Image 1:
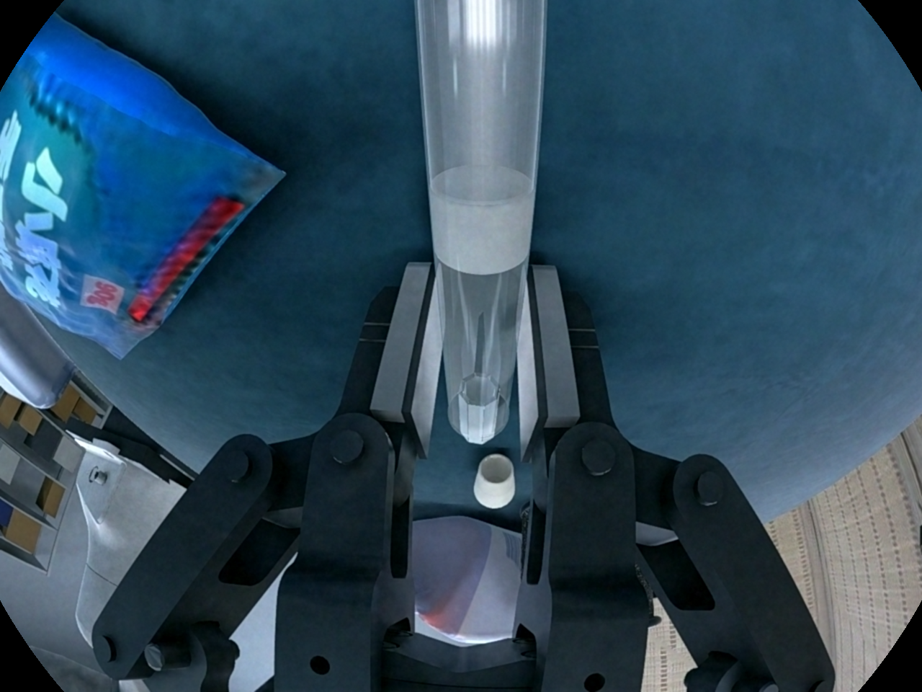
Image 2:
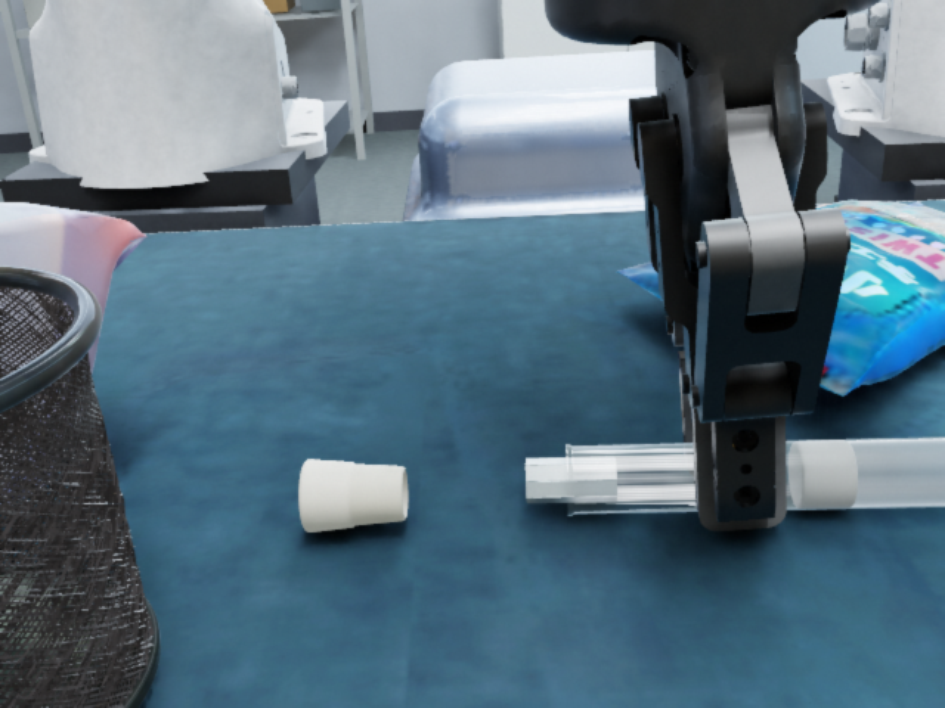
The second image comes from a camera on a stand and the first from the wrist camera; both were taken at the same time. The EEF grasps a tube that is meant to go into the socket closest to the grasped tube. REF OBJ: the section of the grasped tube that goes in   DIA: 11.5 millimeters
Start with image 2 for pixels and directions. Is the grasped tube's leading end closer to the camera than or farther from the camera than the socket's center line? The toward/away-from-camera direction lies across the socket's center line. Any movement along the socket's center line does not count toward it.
Farther
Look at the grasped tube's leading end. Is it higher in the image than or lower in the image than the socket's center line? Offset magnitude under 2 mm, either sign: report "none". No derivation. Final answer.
Higher
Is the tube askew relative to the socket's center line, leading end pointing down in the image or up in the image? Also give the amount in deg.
Up, 0.2°
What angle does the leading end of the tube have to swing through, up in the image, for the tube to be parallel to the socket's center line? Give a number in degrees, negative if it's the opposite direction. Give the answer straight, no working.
-0.2
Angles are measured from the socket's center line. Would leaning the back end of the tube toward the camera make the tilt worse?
Yes
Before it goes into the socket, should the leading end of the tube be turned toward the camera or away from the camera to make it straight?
toward
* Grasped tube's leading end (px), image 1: [478, 428]
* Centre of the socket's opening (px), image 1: [496, 468]
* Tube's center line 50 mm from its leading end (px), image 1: [480, 327]
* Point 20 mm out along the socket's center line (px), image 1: [497, 448]
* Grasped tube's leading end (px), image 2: [526, 480]
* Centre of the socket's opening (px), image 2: [405, 493]
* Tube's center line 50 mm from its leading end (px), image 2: [711, 477]
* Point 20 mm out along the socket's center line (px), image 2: [479, 491]
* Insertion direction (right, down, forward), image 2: [-1.00, 0.03, 0.05]
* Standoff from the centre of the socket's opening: 33 mm
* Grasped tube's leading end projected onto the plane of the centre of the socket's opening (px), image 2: [408, 483]
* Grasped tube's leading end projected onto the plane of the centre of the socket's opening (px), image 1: [479, 465]
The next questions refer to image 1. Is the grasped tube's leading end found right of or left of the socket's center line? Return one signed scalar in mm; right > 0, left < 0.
-7
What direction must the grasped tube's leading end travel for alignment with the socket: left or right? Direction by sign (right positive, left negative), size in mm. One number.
7
